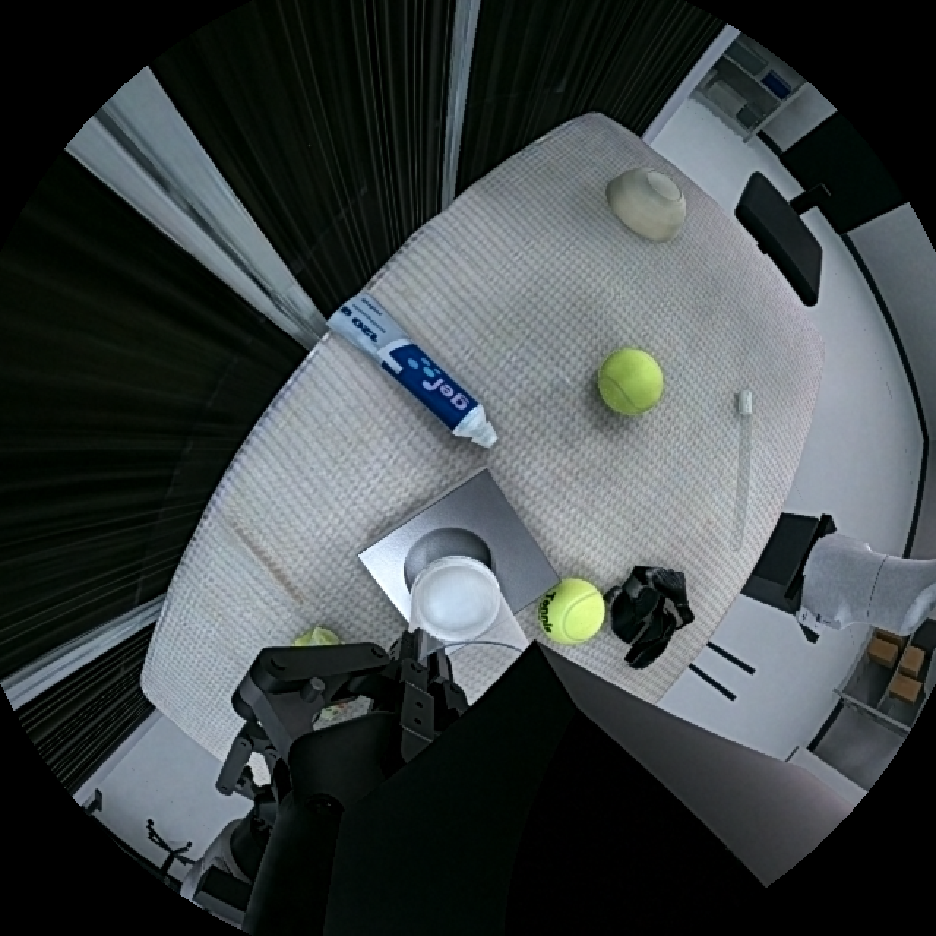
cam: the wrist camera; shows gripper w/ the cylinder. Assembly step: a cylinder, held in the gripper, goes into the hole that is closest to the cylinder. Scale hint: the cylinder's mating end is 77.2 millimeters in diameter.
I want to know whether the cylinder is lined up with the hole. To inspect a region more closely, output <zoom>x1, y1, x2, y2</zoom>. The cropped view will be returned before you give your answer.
<zoom>290, 430, 580, 720</zoom>
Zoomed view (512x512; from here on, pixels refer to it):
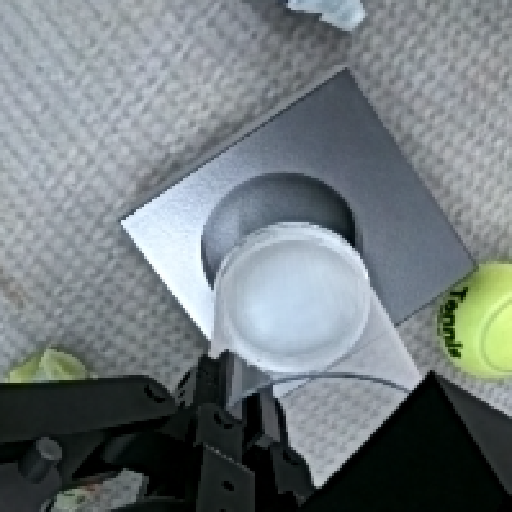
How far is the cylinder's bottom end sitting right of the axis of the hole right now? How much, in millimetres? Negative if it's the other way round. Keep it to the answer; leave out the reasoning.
0.8
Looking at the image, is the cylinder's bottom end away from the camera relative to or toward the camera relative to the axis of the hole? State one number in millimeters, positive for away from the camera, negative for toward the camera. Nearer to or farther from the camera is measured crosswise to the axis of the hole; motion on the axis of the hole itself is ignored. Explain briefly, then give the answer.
Leading end at (292, 296), hole at (282, 252)
Gap along the axis ≈ 1.0 mm
Pushed straight in, it lands at (291, 295)
Its miss has a component of 44.1 px away from the camera
Scale that way ≈ 1.91 px/mm
Offset = 44.1 / 1.91 = 23.1 mm
Final answer: 23.1
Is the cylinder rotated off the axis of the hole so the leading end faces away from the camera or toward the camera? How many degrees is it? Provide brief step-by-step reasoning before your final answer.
If it were straight, the cylinder would be seen about 22° from end-on
It's seen about 23° from end-on
Its tail end leans 23 - 22 = 1° away from the camera, so its leading end points toward the camera
Final answer: Toward, 1°
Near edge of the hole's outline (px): (269, 173)
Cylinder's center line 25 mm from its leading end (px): (295, 317)
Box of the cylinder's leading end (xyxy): [213, 221, 369, 364]
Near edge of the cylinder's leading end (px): (279, 222)
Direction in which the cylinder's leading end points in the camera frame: [-0.10, -0.04, 0.99]
